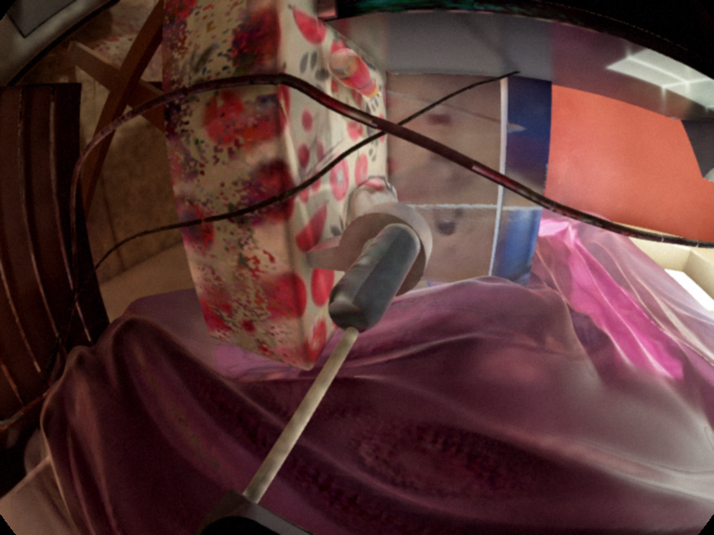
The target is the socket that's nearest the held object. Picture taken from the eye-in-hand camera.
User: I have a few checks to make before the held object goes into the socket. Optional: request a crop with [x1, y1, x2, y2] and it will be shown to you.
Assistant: [300, 130, 490, 320]
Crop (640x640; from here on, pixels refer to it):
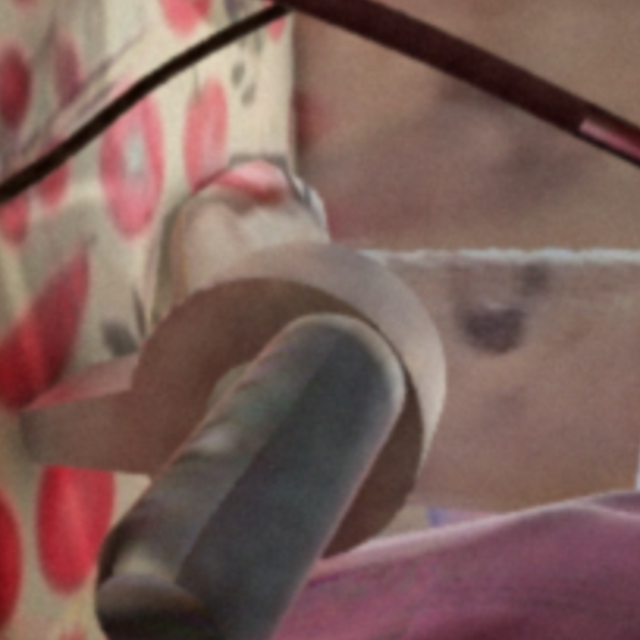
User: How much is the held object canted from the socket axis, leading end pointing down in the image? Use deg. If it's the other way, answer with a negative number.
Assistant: -11
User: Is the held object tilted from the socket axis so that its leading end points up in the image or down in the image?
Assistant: up
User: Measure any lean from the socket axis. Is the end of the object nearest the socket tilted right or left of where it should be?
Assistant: right
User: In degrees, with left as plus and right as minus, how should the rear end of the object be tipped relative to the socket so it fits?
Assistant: -5°
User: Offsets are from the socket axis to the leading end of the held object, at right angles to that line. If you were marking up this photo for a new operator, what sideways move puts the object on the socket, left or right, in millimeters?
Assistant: Left, 12.7 mm
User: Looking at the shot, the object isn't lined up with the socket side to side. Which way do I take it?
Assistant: Left
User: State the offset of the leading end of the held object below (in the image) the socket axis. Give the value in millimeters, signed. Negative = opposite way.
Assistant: -13.8
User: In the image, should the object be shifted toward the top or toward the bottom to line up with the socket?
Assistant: Toward the bottom
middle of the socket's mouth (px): (271, 426)
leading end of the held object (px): (344, 365)
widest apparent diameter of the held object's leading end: 119 px
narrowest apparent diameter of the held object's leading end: 98 px
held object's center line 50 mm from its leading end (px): (215, 565)
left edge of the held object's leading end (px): (287, 356)
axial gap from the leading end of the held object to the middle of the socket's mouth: 5.0 mm
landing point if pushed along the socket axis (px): (350, 356)
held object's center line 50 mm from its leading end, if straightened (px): (254, 499)
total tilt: 13°
